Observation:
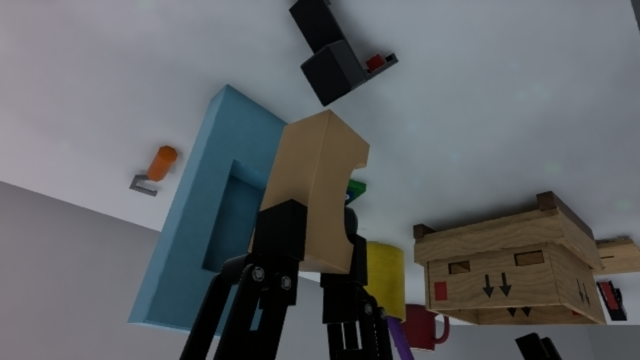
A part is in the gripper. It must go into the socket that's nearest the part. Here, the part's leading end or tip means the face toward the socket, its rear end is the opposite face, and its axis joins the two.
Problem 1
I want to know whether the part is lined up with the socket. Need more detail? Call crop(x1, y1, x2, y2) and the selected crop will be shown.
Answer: crop(160, 80, 390, 310)
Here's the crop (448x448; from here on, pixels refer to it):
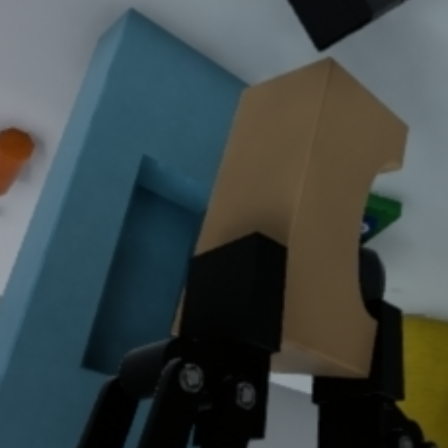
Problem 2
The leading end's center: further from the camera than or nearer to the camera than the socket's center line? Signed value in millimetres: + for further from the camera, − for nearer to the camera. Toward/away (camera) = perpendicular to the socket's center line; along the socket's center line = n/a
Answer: 2.0
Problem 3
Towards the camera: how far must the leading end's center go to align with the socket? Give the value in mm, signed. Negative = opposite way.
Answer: 2.0
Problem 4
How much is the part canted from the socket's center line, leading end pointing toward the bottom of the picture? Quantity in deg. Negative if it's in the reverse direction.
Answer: -8.8
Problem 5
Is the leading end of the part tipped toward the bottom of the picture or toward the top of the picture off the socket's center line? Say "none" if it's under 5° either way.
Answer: up
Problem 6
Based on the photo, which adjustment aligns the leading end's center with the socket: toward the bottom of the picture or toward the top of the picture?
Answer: down
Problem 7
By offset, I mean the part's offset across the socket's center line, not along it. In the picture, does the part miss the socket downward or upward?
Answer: It misses upward in the picture.
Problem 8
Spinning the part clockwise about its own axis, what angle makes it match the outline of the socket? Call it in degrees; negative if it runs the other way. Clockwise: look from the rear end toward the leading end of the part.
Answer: 0.1
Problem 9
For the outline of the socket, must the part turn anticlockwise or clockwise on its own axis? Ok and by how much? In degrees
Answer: 0.1° clockwise
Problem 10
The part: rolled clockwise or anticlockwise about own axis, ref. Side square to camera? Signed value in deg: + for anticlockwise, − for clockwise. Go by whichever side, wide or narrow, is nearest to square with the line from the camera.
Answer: -30.9
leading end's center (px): (255, 228)
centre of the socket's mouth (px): (164, 271)
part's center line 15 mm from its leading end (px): (302, 220)
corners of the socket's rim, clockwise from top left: (143, 153), (228, 197), (186, 398), (79, 367)
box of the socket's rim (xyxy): [79, 153, 228, 398]
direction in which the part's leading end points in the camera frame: [-0.73, 0.15, 0.67]
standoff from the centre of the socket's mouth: 37.6 mm
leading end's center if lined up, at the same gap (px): (251, 236)
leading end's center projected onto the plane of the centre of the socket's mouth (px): (168, 264)
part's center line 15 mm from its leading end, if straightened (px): (298, 210)
